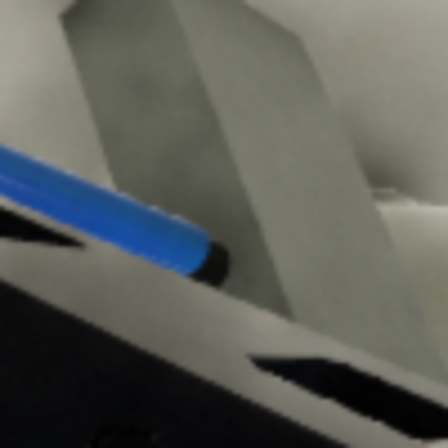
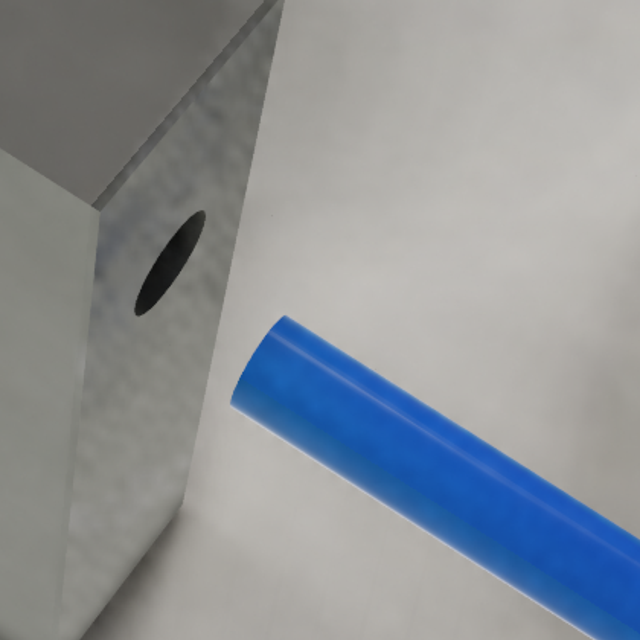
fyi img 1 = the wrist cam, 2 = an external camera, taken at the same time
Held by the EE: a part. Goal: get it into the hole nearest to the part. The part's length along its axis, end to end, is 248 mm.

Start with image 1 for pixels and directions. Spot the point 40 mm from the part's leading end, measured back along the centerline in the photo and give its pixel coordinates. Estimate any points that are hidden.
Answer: (11, 178)
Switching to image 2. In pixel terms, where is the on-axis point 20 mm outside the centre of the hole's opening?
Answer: (389, 403)
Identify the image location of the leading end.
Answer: (257, 360)
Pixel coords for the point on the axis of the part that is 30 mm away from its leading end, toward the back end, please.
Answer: (594, 579)
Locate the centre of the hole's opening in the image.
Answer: (170, 263)
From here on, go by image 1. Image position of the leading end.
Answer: (188, 250)
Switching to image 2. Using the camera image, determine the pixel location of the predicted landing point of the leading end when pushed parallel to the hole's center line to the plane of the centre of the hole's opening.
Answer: (144, 287)
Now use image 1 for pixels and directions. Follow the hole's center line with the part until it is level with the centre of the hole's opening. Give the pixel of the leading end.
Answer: (226, 265)
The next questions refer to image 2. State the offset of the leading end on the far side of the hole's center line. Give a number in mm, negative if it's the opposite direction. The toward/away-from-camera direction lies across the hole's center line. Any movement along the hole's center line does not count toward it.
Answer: -3.0
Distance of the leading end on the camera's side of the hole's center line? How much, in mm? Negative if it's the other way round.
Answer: 3.0
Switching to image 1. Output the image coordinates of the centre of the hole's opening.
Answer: (205, 269)
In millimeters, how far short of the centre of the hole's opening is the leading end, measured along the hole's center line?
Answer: 10.2 mm
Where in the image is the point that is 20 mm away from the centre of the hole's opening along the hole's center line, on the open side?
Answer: (127, 239)
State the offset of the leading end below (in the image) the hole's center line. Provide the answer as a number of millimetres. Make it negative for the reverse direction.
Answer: -1.8
